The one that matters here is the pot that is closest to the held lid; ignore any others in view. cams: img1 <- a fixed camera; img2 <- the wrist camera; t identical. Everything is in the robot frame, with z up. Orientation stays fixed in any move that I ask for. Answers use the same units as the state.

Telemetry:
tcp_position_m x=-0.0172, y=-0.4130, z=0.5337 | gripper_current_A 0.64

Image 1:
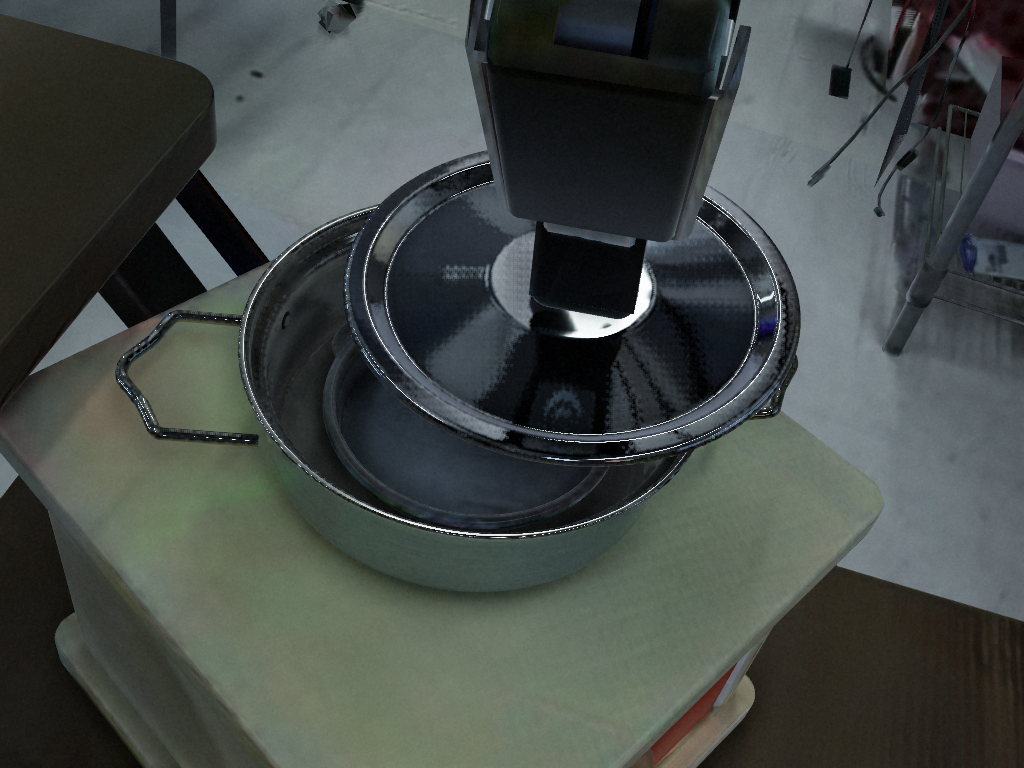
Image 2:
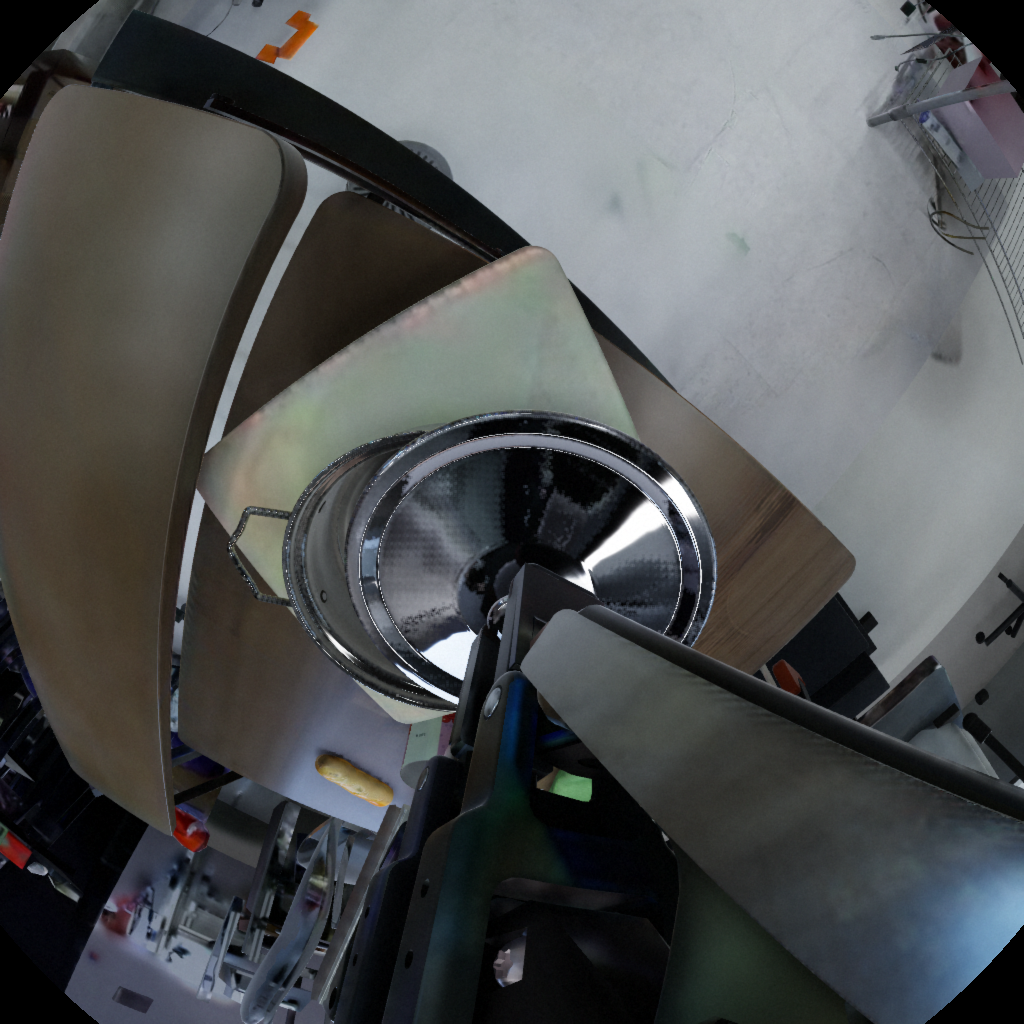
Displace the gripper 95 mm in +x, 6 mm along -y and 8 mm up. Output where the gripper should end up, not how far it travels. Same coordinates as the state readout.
x=0.0778, y=-0.4190, z=0.5417
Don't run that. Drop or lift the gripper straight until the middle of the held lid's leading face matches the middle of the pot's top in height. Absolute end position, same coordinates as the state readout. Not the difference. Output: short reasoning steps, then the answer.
Now at x=-0.0172, y=-0.4130, z=0.5337
Move by x=0.0000, y=0.0000, z=-0.0051
x: -0.0172 + 0.0000 = -0.0172
y: -0.4130 + 0.0000 = -0.4130
z: 0.5337 - 0.0051 = 0.5286
Final answer: x=-0.0172, y=-0.4130, z=0.5286
